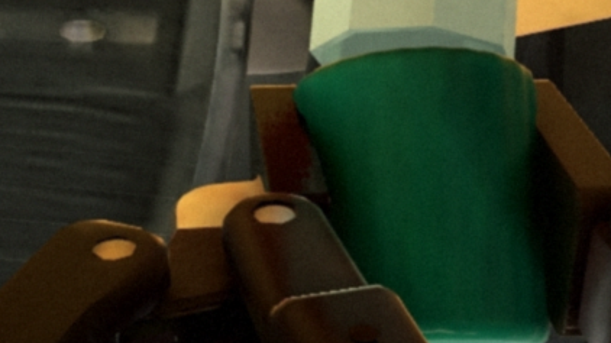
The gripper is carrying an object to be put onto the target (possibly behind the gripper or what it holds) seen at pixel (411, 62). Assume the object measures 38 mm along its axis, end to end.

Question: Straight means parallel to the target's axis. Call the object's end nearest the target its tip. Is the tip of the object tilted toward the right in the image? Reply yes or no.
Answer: no

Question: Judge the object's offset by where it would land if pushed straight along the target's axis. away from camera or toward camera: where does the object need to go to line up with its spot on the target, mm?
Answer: toward camera, 2.6 mm

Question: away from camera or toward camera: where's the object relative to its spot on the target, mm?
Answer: away from camera, 2.6 mm

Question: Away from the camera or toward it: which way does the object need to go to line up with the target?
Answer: toward
